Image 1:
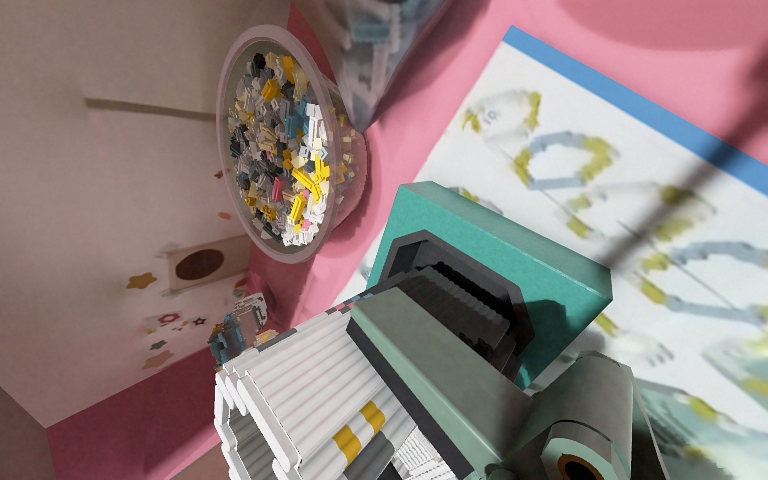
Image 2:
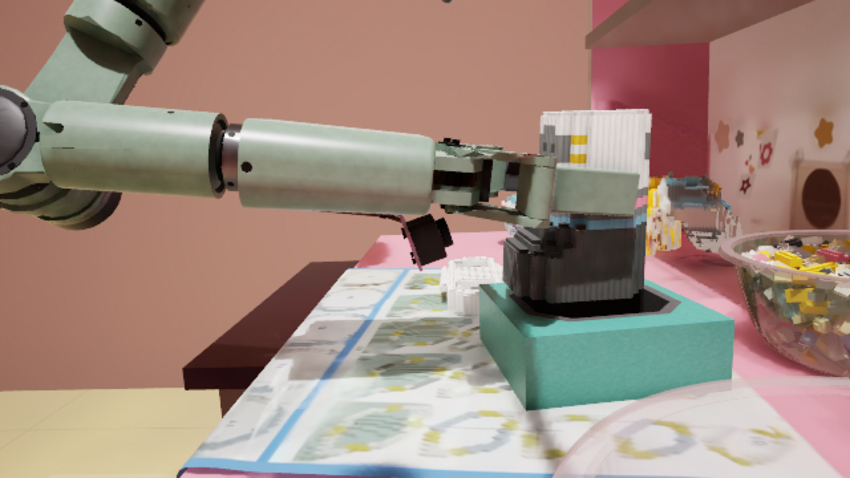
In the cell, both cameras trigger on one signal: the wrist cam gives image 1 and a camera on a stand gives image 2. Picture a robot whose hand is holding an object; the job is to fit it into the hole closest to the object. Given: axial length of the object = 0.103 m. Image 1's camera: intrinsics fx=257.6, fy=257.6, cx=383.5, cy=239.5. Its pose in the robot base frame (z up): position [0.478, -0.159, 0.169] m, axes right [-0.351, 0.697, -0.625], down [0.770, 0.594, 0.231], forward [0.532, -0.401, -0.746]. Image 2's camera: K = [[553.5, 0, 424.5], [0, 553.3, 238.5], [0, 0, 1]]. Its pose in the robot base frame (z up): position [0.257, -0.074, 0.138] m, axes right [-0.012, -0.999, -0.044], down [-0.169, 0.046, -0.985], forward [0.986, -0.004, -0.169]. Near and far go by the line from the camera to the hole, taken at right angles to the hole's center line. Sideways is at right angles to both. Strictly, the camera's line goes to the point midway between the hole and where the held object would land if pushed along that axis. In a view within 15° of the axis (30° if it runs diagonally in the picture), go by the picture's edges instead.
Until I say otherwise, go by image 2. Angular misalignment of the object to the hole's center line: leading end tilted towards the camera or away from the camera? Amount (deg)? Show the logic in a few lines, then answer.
If it were straight, the object would be seen about 75° from end-on
It's seen about 73° from end-on
Its tail end leans 75 - 73 = 2° towards the camera, so its leading end points away from the camera
Answer: Away, 2 degrees
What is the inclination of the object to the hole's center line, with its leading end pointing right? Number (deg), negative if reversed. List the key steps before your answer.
Leading end at (570, 284)
50 mm back along its center line: (573, 203)
If it were straight, that would be at (570, 202)
The difference has a component of 2.9 px right
At about 1.74 px/mm, that's 2.9 / 1.74 = 1.7 mm
Its tail end leans asin(1.7 / 50) = 2° that way, so its leading end points left
Answer: -2
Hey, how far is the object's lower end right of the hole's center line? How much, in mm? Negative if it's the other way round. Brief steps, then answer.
Leading end at (570, 284), hole at (591, 298)
Gap along the axis ≈ 7.4 mm
Pushed straight in, it lands at (570, 295)
Its miss has a component of 20.9 px left
Scale that way ≈ 1.71 px/mm
Offset = 20.9 / 1.71 = 12.2 mm
Answer: -12.2
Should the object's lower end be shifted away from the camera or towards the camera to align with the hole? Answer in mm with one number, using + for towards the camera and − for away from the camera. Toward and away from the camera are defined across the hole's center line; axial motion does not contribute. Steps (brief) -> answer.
Image 2: leading end at (570, 284), hole at (591, 298)
Image 1: leading end at (441, 332), hole at (440, 305)
Let g be the gap along the axis, d the offset away from image 2's camera, and s the offset to the right in image 2
s ≈ -12.2 mm
In image 2 it looks 8.5 mm out along the axis: 0.96 g + 0.28 d + 0.01 s = 8.5
In image 1 it looks 10.0 mm out along the axis: 0.62 g + 0.77 d - 0.11 s = 10.0
Solving: g = 7.5 mm, d = 5.2 mm
Answer: 5.2
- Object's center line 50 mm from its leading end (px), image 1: (389, 385)
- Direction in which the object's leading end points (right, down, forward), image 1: [0.62, -0.18, 0.77]
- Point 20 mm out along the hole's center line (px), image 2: (591, 266)
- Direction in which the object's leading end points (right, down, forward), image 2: [0.02, 0.97, 0.22]
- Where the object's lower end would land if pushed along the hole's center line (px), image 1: (447, 326)
